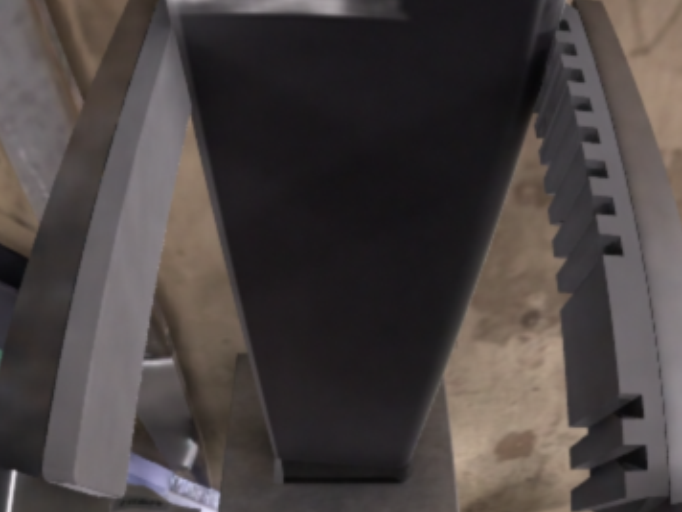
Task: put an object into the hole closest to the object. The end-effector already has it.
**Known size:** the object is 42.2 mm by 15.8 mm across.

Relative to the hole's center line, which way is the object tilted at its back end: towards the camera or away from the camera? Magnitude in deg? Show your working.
If it were straight, the object would be seen about 30° from end-on
It's seen about 19° from end-on
Its back end leans 30 - 19 = 11° towards the camera, so its leading end points away from the camera
So: 11 degrees towards
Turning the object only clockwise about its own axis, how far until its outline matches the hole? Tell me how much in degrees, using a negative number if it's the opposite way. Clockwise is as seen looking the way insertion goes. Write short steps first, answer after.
Across its leading end, its midline runs from (278, 434) to (412, 445)
Matched to the hole, that would run from (277, 439) to (412, 440)
So it's rolled about 4° clockwise
So: -4
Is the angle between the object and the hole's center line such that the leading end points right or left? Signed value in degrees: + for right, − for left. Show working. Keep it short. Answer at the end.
Leading end at (345, 440)
50 mm back along its center line: (349, 371)
If it were straight, that would be at (345, 338)
The difference has a component of 4.4 px right
At about 4.11 px/mm, that's 4.4 / 4.11 = 1.1 mm
Its back end leans asin(1.1 / 50) = 1° that way, so its leading end points left
So: -1
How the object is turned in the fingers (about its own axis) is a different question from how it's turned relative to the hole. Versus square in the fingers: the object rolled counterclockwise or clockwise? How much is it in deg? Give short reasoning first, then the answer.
Across its leading end, its midline runs from (278, 434) to (412, 445)
Square in the fingers, that would run from (278, 436) to (412, 443)
So it's rolled about 2° clockwise
So: 2 degrees clockwise
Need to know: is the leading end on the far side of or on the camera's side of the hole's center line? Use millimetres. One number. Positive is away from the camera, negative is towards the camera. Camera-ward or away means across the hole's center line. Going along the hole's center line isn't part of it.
5.0
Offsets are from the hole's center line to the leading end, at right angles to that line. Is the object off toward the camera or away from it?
away
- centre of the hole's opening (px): (344, 459)
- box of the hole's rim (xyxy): [273, 435, 414, 483]
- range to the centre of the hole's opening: 19.3 cm
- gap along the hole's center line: 3.4 mm
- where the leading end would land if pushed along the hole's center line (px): (345, 445)
